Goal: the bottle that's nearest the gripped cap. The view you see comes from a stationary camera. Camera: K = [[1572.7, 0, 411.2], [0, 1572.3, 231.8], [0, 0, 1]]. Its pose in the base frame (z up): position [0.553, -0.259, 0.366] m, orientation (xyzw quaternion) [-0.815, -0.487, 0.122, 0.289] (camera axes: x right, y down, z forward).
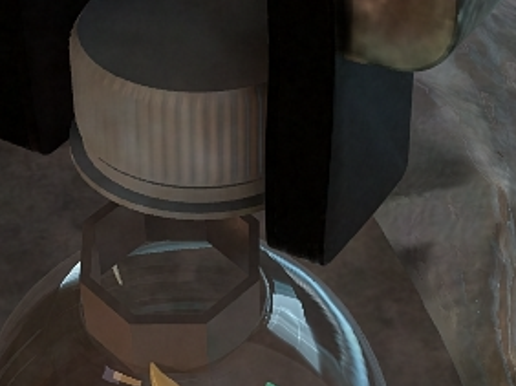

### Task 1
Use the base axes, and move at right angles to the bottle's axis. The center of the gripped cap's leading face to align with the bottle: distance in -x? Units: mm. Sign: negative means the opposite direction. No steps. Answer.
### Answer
3.7
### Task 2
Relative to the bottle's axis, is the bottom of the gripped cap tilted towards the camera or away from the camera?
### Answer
towards
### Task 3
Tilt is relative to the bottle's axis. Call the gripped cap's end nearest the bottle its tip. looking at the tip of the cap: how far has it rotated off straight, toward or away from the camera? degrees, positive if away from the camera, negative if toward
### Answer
-15°
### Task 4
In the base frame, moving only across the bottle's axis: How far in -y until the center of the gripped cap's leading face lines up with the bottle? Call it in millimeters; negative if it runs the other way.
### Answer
3.6
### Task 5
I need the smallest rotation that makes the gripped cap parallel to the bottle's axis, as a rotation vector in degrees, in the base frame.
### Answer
[6, 13, 0]
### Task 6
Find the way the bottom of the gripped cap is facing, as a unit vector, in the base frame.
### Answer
[0.23, -0.11, -0.97]
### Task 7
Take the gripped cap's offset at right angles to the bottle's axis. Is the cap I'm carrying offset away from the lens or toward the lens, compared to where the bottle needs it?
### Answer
It's offset toward the lens.
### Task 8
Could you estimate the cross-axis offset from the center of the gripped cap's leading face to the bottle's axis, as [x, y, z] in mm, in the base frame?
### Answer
[-3.7, -3.6, 0.0]
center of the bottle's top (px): (170, 250)
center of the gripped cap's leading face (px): (204, 139)
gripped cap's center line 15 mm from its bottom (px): (200, 29)
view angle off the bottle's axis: 36 degrees
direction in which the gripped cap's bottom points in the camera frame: [-0.06, 0.78, 0.63]
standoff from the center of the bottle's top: 24.5 mm
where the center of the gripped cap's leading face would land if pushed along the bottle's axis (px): (208, 261)
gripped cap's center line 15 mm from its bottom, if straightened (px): (200, 51)
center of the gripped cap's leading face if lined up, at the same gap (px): (162, 128)
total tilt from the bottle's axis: 15 degrees
